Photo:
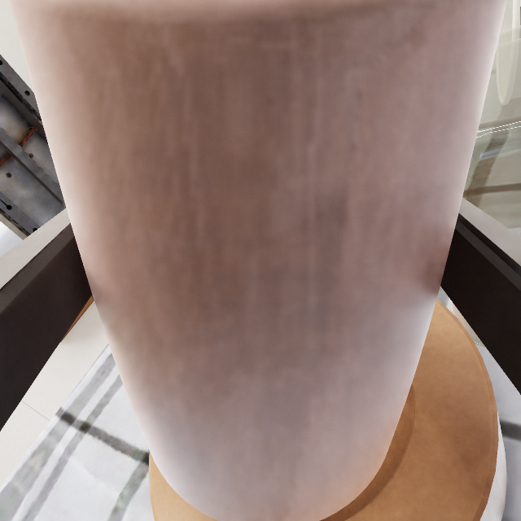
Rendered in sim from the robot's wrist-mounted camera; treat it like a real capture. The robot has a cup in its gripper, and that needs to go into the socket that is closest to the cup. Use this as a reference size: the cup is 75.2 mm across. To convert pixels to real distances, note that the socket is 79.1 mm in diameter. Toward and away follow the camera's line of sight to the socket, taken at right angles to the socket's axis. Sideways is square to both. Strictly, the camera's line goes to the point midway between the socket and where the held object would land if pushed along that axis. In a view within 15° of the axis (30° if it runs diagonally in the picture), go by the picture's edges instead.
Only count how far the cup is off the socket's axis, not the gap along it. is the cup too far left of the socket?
yes

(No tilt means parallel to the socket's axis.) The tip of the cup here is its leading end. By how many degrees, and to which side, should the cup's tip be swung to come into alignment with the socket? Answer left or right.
20 degrees, right

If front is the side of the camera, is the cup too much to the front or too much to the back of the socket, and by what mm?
Too much to the front, 3 mm.

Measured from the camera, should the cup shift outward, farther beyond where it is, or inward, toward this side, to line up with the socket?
Outward
